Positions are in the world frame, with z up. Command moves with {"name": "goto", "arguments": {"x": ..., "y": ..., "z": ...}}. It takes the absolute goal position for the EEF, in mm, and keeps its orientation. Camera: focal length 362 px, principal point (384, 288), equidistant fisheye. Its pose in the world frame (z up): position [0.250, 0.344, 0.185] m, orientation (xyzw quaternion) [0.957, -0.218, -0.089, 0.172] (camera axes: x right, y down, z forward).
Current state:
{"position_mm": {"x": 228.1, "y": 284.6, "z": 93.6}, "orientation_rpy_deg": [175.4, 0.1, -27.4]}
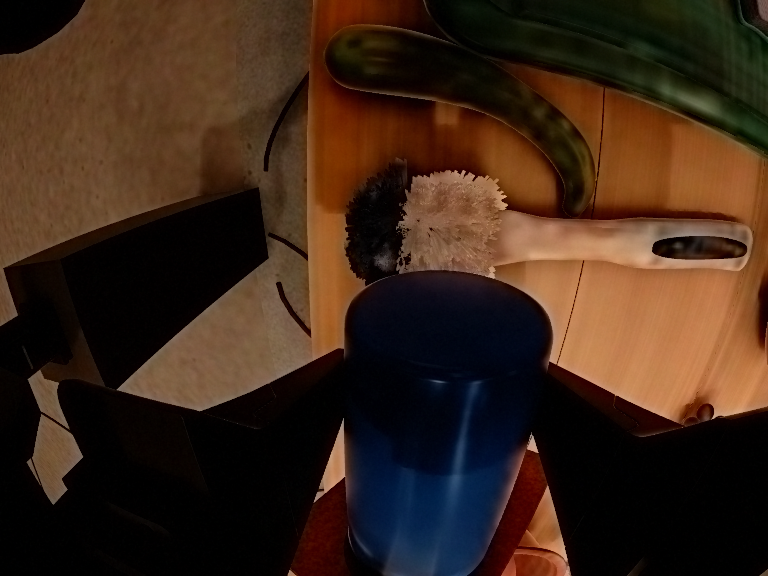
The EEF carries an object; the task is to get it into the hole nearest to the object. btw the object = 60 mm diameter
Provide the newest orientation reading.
[175.4, 0.1, -27.4]

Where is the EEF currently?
{"x": 228.1, "y": 284.6, "z": 93.6}

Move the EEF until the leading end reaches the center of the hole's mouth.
{"name": "goto", "arguments": {"x": 218.2, "y": 270.7, "z": 93.7}}
